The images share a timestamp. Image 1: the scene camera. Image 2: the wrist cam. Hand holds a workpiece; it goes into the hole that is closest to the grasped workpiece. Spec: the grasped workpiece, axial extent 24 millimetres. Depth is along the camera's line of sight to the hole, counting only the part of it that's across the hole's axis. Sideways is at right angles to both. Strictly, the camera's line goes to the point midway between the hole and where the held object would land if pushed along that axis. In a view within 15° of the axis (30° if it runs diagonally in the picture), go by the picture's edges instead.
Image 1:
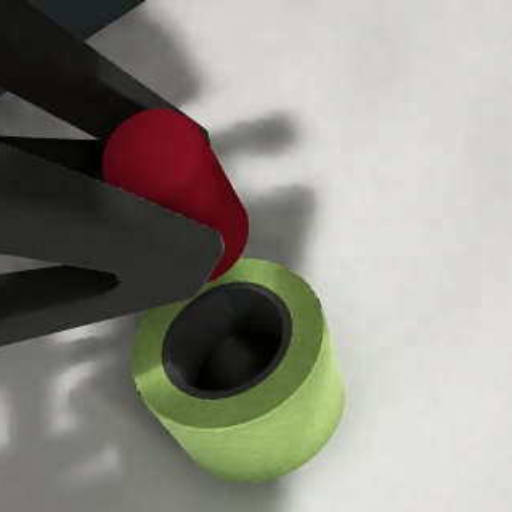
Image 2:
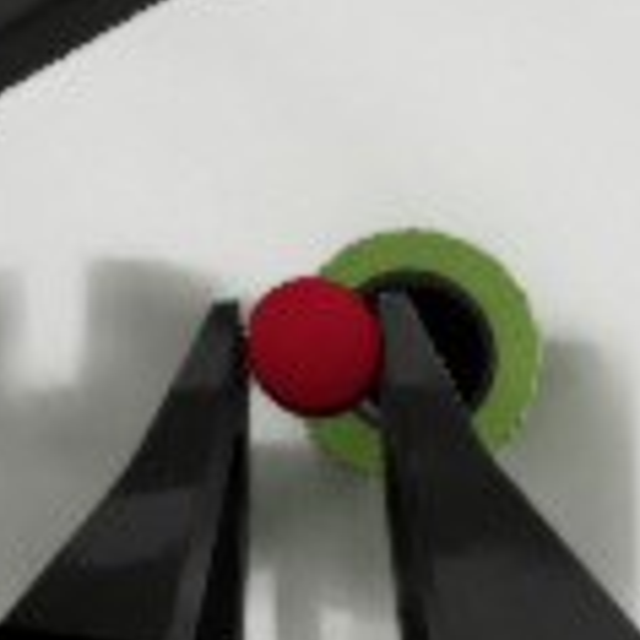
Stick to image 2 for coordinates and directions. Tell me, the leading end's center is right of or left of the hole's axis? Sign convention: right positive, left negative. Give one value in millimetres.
-11.1

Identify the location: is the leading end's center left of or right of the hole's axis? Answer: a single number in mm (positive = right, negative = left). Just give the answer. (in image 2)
-11.1

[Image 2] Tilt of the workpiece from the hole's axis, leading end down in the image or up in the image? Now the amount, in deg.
1° up

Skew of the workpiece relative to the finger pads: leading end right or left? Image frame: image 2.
left

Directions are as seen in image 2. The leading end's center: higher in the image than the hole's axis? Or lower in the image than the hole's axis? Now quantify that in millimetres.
0.3 mm higher

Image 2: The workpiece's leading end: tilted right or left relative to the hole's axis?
left

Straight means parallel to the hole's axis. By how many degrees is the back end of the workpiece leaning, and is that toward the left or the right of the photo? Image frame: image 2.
14°, toward the right.
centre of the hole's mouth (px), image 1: [224, 337]
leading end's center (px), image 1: [199, 238]
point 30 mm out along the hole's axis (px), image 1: [163, 223]
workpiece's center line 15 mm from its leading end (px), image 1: [167, 192]
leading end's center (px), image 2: [313, 351]
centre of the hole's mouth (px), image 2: [408, 355]
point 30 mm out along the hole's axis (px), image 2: [384, 349]
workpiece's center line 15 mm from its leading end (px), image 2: [322, 349]
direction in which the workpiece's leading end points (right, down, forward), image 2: [-0.02, -0.04, 1.00]
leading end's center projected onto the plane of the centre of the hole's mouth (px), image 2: [331, 354]
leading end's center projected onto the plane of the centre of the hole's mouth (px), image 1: [224, 288]

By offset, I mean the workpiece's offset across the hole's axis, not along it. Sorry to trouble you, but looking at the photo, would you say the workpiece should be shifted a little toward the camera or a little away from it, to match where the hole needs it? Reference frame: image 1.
toward

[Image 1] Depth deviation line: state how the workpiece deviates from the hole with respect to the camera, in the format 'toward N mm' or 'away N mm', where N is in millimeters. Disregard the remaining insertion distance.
away 10.4 mm
